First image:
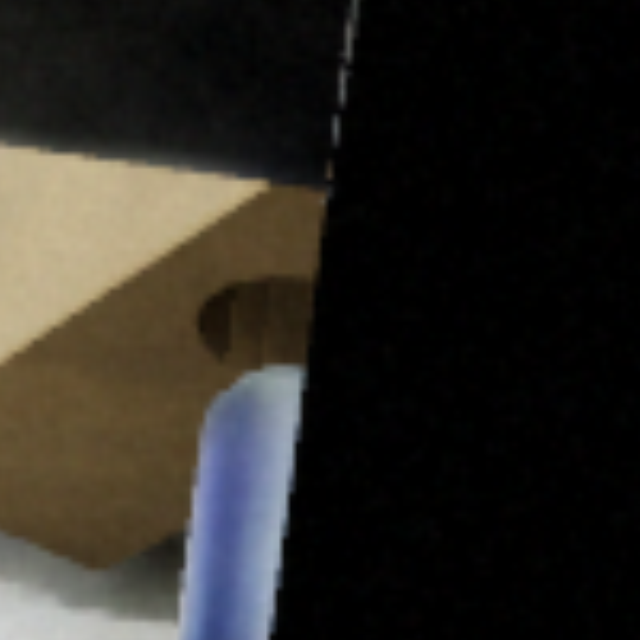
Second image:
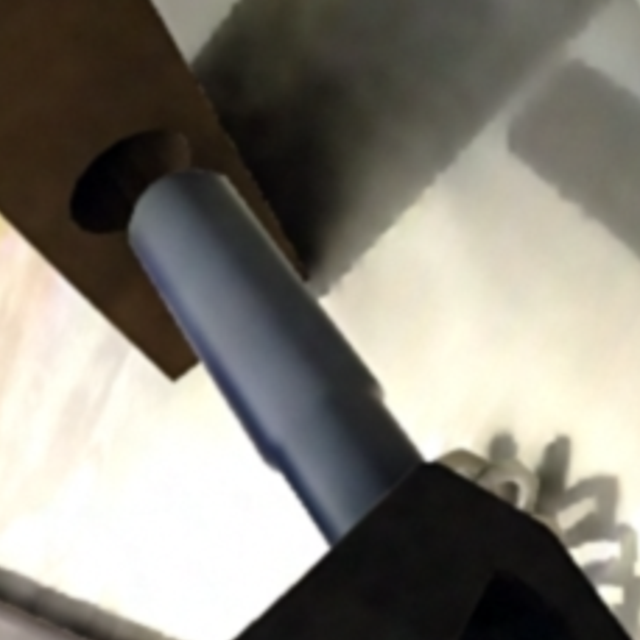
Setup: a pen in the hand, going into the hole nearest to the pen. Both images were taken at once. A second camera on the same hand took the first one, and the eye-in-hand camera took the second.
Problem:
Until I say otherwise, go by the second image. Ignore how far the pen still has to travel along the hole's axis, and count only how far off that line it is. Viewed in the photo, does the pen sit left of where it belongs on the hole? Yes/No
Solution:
No
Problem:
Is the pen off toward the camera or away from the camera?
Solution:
away from the camera
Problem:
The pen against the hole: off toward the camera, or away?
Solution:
away
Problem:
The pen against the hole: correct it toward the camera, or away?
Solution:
toward the camera
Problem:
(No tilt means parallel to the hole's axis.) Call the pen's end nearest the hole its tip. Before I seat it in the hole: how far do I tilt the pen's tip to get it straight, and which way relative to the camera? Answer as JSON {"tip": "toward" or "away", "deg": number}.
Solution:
{"tip": "toward", "deg": 6}
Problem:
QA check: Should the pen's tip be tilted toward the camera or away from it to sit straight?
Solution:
The tip should be tilted 6° toward the camera.
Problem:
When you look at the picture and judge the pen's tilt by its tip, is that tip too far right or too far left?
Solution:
The tip is too far right.
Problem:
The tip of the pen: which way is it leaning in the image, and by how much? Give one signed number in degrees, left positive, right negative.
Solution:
-3°
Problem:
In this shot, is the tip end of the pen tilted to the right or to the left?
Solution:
It's tilted to the right.
